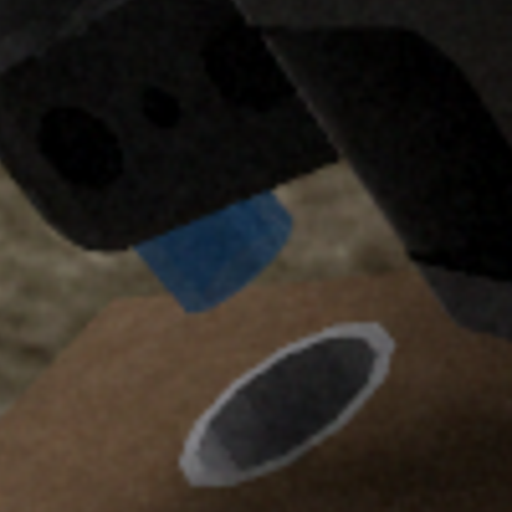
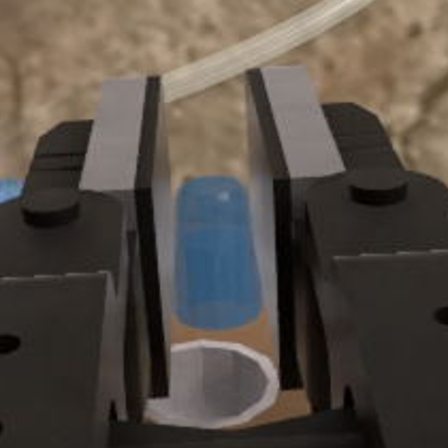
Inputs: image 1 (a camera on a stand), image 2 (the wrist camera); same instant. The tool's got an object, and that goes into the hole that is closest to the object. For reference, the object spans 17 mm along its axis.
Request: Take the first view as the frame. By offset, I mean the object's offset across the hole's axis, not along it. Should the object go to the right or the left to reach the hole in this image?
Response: The left
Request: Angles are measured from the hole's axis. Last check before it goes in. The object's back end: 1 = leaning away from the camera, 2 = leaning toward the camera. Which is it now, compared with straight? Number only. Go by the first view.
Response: 1
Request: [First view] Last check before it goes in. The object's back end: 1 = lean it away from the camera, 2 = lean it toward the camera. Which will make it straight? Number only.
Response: 2
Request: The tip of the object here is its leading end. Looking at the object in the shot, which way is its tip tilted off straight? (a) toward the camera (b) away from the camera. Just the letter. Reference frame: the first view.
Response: a
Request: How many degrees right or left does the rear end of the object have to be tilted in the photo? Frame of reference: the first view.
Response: 6° right.
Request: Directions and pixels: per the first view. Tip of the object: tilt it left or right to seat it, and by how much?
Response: Left by 6°
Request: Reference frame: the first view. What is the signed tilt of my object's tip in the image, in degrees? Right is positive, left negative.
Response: 6°
